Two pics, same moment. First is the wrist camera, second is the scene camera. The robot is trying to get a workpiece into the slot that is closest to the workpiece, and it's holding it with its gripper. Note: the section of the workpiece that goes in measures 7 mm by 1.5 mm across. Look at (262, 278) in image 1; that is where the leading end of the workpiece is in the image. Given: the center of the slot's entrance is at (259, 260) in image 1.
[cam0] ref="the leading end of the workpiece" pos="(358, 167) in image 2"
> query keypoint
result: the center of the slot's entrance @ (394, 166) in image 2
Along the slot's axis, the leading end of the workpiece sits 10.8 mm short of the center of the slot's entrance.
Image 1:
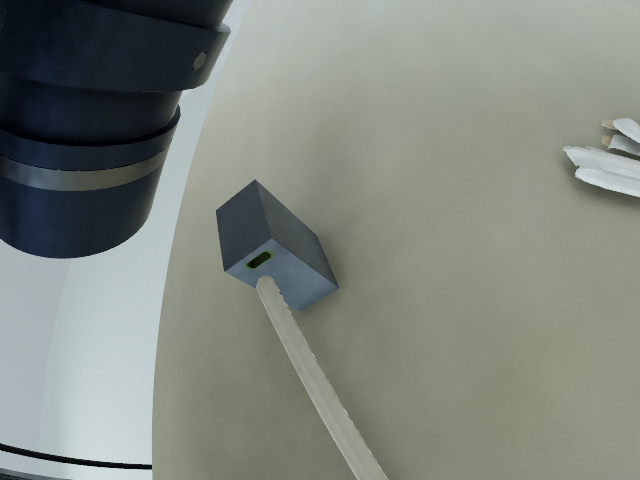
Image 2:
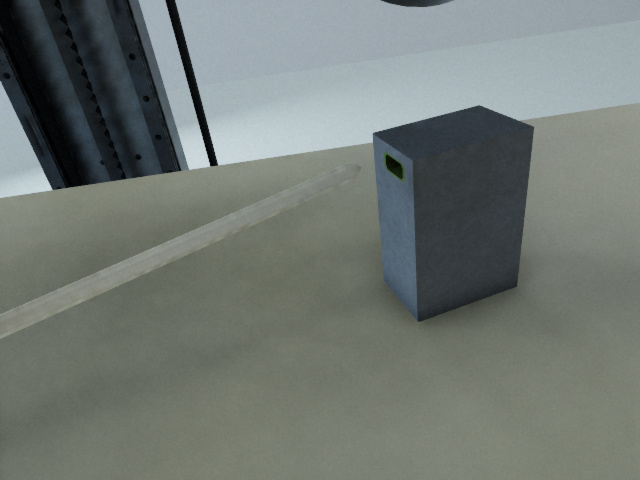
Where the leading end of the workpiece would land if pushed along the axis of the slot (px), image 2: (395, 157)
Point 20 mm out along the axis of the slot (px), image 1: (270, 304)
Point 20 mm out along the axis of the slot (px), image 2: (326, 185)
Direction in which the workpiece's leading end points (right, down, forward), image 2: [0.86, -0.41, 0.29]
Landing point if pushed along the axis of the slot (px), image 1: (256, 255)
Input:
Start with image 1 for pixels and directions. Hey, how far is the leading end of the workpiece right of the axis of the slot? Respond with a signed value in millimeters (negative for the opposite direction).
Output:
-0.6
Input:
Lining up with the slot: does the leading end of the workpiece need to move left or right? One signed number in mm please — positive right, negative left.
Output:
0.6
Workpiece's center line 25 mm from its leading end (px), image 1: (291, 337)
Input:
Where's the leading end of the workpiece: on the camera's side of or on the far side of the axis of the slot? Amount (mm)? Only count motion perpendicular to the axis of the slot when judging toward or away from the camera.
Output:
3.2 mm to the camera's side
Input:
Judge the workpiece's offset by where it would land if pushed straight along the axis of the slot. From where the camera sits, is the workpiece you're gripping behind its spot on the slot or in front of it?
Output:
In front
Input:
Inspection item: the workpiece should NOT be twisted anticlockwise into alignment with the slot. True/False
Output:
False
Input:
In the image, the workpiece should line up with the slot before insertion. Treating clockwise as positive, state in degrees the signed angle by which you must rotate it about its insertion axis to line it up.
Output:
-6°
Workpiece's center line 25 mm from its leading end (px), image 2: (274, 204)
